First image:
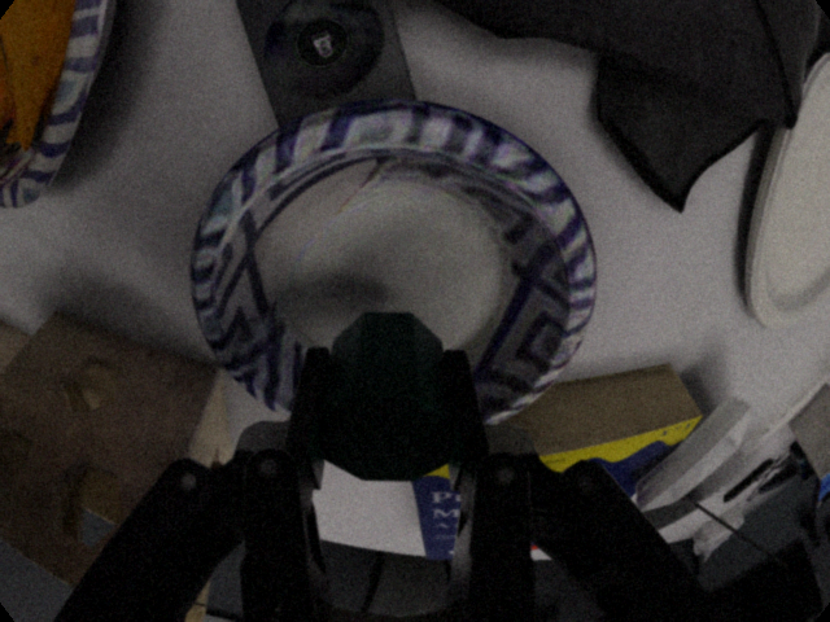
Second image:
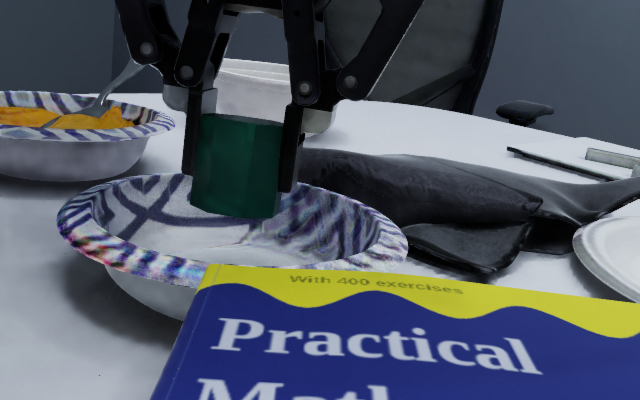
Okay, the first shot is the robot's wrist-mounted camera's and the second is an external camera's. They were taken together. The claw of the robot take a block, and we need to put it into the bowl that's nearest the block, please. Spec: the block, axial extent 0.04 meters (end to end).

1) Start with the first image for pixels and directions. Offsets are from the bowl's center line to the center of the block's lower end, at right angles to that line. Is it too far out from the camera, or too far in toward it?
Too far out from the camera, 5.9 mm.

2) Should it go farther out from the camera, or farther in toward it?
Farther in toward the camera, 5.9 mm.

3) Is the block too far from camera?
Yes

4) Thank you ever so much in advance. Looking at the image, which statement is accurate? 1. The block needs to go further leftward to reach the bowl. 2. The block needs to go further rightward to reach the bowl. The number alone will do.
2

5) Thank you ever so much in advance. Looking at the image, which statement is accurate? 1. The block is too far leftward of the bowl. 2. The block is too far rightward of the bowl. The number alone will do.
1

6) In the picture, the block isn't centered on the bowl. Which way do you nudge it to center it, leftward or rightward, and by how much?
Rightward, 1.0 mm

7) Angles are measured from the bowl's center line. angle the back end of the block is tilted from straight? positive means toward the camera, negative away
+8°
